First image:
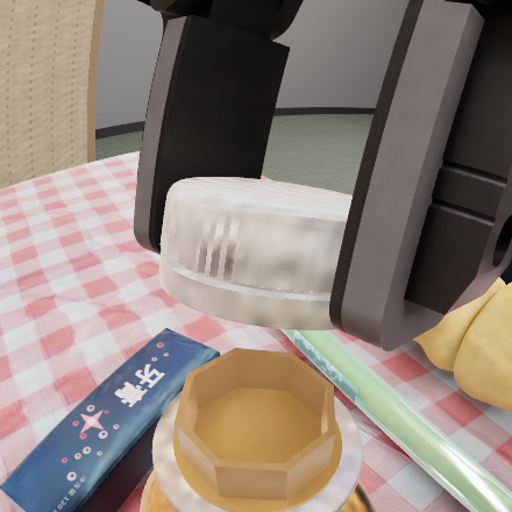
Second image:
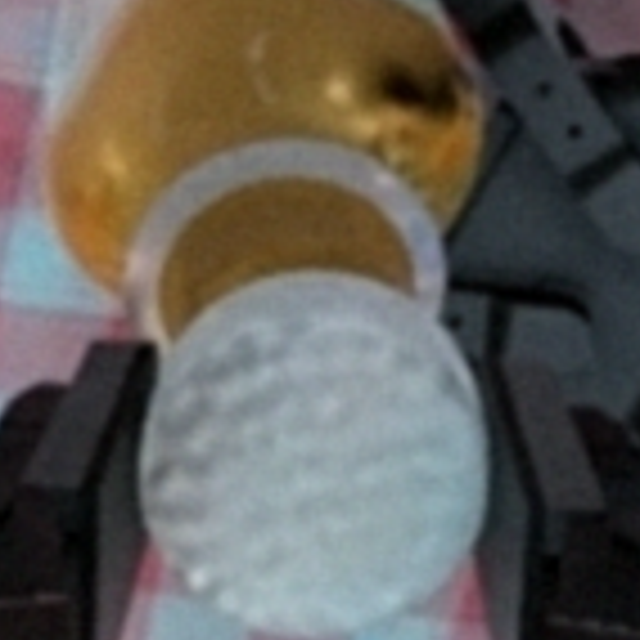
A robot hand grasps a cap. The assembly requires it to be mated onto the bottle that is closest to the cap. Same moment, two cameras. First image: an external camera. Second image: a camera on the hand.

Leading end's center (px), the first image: (277, 282)
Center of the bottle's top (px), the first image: (256, 402)
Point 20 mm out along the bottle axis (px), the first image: (259, 309)
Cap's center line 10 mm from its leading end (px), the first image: (288, 216)
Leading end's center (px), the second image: (316, 427)
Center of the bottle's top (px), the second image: (294, 335)
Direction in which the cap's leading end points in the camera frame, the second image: [0.00, -0.17, 0.99]
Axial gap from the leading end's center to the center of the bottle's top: 23.2 mm
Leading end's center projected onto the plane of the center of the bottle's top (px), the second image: (295, 311)
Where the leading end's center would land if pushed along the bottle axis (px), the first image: (270, 392)

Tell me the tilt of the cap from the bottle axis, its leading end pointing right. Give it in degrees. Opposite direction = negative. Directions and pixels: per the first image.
-3

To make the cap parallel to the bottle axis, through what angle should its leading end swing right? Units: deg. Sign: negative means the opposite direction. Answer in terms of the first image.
3

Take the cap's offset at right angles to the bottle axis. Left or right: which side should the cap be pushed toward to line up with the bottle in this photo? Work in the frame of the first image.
left

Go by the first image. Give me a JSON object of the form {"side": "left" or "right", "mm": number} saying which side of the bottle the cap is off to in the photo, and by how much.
{"side": "right", "mm": 2.4}

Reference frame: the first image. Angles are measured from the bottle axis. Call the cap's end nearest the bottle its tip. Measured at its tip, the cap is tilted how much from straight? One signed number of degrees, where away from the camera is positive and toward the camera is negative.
-15°

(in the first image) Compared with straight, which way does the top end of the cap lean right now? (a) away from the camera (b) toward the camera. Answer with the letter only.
a

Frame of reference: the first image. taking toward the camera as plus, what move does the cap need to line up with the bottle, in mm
+2.6 mm
